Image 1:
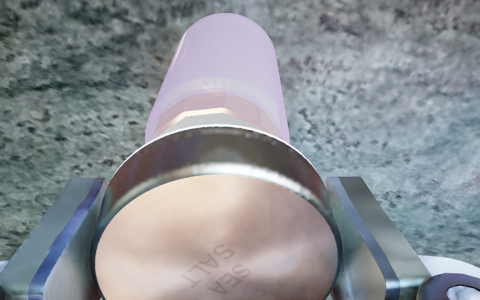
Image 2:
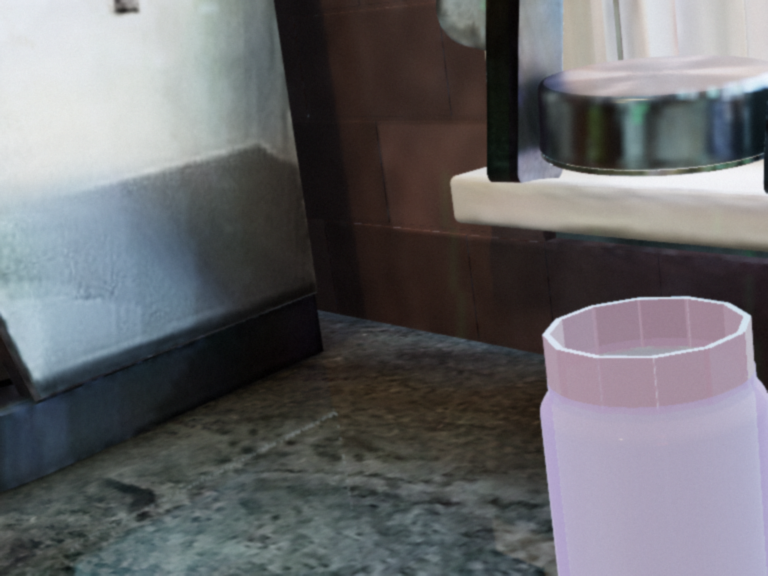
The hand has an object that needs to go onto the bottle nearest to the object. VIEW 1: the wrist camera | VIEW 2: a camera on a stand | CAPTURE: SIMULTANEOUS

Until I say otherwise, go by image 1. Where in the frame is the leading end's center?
(217, 220)
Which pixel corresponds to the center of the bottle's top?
(214, 172)
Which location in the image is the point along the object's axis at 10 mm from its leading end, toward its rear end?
(217, 256)
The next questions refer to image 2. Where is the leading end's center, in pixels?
(660, 147)
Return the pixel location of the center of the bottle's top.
(645, 325)
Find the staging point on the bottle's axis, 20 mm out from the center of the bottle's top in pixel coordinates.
(636, 222)
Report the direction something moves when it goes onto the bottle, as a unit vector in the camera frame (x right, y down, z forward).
[0.14, 0.96, 0.25]
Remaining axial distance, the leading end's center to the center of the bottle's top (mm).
32.1 mm
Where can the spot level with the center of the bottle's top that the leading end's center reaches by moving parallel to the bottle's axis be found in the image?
(673, 311)
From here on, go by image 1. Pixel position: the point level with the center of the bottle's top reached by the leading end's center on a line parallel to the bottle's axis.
(223, 142)
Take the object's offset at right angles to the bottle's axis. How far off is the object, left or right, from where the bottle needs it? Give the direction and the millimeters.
1.7 mm right
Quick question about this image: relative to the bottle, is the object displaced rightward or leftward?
It's displaced rightward.
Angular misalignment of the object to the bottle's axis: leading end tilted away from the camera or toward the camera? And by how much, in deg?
Toward, 2 degrees
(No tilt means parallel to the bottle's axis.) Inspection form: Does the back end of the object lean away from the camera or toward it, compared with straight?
The back end leans 2° away from the camera.
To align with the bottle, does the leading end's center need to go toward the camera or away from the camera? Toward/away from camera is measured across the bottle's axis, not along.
Away
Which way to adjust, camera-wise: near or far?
Far.
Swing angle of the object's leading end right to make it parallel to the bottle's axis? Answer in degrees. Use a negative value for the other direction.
4
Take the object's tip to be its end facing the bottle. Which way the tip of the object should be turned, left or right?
It should be turned to the right.
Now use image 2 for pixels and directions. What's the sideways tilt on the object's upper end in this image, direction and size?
Right, 3°
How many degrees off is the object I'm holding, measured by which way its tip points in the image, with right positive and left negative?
-3°
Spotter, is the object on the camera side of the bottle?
No
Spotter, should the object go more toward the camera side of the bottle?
Yes
